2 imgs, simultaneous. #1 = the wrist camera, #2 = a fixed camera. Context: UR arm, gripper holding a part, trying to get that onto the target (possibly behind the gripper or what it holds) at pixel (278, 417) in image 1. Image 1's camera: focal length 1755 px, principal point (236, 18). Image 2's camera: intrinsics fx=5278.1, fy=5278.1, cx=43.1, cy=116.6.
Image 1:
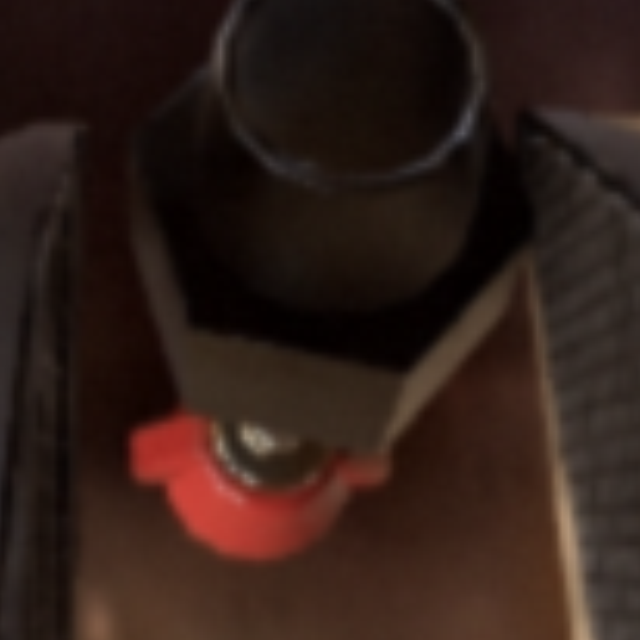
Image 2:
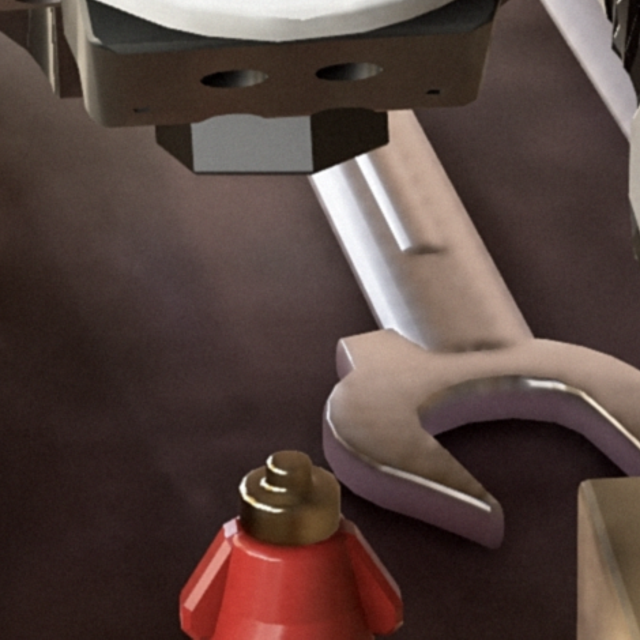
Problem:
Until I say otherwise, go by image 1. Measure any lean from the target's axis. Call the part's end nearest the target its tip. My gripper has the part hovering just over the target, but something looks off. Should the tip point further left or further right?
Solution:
Further left.
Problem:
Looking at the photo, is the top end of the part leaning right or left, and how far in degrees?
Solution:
Left, 2°
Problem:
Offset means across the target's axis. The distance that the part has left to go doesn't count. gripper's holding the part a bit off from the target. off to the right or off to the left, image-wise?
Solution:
to the left
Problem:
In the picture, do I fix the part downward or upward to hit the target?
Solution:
Fix it downward in the picture.
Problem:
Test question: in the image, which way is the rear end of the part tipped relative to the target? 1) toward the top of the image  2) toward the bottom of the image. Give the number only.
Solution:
1
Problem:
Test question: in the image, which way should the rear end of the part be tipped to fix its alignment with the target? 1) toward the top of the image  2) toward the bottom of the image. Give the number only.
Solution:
2
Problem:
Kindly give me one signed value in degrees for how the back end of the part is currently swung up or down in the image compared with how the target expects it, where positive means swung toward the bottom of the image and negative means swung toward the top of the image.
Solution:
-7°
